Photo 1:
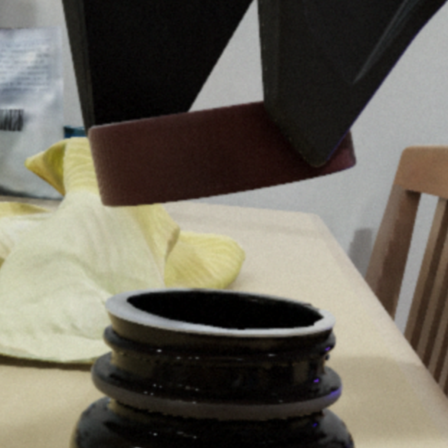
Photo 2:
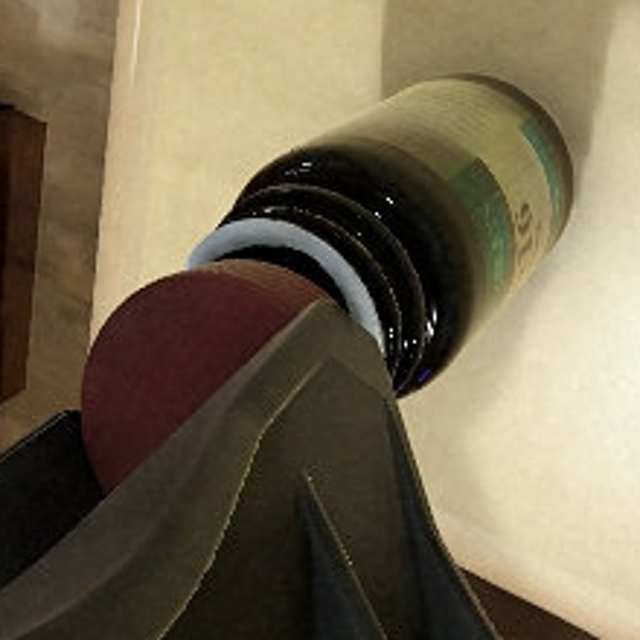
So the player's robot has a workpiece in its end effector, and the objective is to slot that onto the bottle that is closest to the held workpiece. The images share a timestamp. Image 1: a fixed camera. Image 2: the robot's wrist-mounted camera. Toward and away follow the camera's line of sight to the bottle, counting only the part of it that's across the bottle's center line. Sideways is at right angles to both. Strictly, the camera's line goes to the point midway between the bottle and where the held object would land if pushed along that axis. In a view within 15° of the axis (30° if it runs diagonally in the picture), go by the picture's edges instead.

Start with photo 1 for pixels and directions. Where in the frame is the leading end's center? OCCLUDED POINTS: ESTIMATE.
(231, 183)
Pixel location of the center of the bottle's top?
(223, 307)
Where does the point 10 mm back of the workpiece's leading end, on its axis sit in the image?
(218, 118)
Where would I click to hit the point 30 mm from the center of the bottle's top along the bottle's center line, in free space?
(232, 110)
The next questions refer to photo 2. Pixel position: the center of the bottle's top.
(273, 332)
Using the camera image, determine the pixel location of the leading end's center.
(247, 407)
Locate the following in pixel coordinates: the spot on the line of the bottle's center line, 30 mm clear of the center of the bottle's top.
(159, 422)
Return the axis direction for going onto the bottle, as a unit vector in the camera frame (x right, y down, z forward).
[0.50, -0.38, 0.78]
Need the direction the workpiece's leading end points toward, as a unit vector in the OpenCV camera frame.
[0.45, -0.16, 0.88]
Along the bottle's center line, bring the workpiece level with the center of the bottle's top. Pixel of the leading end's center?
(311, 351)
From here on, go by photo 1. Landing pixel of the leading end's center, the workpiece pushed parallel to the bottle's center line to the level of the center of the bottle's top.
(225, 300)
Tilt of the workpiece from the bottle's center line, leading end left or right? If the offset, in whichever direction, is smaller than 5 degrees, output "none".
right
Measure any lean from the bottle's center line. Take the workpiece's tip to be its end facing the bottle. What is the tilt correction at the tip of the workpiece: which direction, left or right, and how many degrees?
Left, 14°
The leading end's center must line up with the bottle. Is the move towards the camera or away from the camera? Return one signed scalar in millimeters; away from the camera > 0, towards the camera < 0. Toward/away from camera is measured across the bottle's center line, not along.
-6.8
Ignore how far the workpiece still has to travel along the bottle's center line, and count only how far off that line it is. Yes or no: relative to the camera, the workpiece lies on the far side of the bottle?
Yes
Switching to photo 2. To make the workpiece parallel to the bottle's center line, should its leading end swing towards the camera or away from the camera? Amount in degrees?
12 degrees towards
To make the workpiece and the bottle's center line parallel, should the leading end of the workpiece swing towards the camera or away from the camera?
towards
